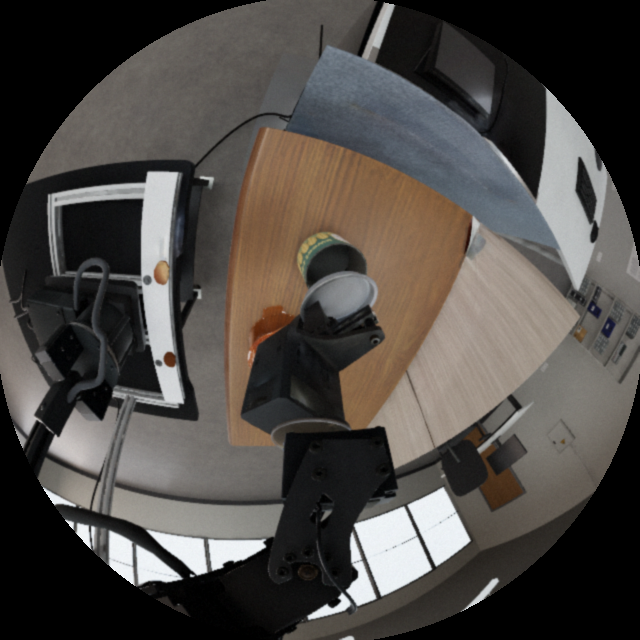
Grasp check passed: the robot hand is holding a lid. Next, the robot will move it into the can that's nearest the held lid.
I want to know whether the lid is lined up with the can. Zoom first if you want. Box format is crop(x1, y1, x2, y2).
crop(240, 190, 390, 340)
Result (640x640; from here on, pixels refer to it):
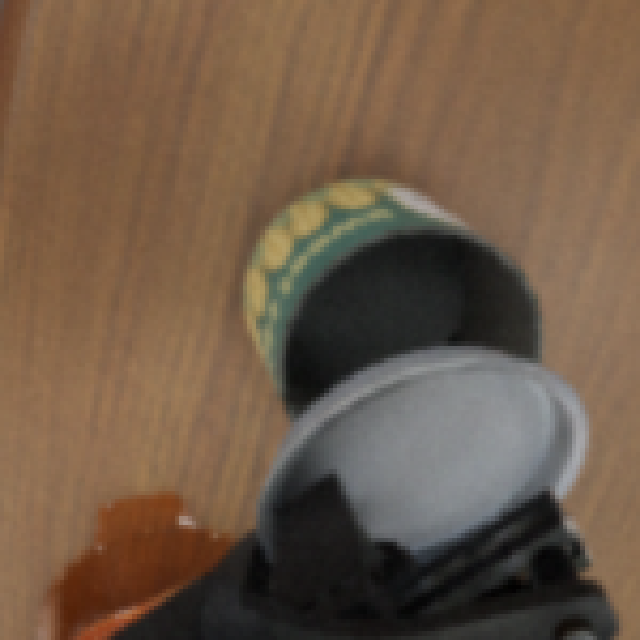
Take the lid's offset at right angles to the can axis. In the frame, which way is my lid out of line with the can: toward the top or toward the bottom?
bottom
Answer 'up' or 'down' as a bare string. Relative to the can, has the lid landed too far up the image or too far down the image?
down
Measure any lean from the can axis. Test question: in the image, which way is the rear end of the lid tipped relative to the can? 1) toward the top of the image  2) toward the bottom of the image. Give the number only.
2
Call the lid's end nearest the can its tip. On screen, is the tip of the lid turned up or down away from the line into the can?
up
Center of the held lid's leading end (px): (414, 459)
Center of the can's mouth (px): (415, 359)
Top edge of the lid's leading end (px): (442, 344)
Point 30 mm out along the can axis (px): (459, 412)
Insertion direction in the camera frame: [-0.24, -0.54, 0.81]
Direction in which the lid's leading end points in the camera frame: [-0.28, -0.78, 0.55]
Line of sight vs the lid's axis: 53 degrees
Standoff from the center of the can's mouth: 40.8 mm
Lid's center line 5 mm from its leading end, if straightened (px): (422, 471)
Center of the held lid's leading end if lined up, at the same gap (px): (478, 435)
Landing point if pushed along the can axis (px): (361, 379)
